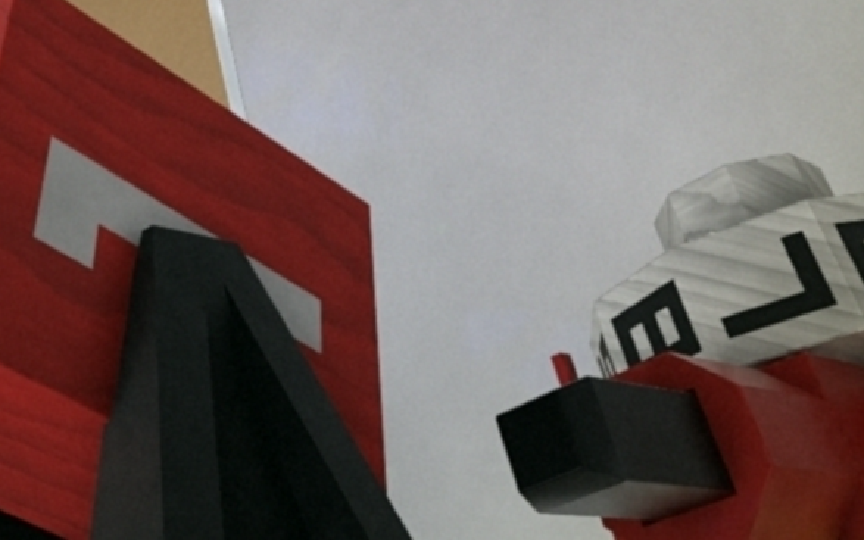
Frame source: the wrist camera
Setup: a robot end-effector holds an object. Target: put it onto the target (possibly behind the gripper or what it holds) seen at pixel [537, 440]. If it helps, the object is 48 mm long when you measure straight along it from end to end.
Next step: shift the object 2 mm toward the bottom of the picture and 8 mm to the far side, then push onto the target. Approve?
No. That move goes the wrong way. Tilt the object's rear end 17° toward the bottom of the picture and 6° to the near side, pivoting on its leading end. Turn it 5° clockwise, as seen from its rear end. Shift the object 2 mm toward the bottom of the picture and 8 mm to the near side. Then slide it straight on.
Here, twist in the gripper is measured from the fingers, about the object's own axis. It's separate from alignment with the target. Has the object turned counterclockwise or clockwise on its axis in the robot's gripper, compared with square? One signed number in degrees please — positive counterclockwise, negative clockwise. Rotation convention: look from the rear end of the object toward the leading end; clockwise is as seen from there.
5
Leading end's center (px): (311, 397)
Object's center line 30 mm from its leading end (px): (83, 268)
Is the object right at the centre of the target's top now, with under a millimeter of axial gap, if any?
No
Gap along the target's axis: 28 mm
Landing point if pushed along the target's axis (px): (479, 418)
